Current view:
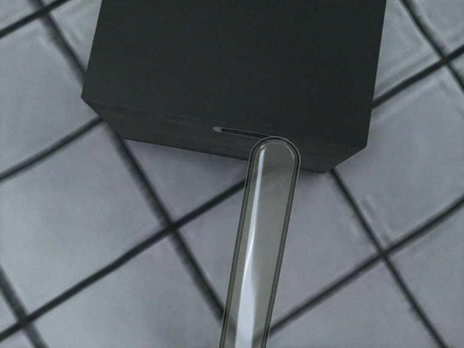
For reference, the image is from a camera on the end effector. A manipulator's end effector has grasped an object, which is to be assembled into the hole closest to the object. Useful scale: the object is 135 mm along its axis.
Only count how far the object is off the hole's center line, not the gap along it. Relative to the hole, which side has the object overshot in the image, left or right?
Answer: Right
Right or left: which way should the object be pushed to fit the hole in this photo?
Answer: It should be pushed to the left.
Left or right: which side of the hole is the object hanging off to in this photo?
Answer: right
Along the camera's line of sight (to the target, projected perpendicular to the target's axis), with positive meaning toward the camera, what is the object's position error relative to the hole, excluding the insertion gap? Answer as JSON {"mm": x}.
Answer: {"mm": 4}
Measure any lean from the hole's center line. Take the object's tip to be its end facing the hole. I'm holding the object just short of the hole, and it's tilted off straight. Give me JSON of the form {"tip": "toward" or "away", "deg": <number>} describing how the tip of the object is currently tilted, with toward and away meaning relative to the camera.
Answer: {"tip": "toward", "deg": 11}
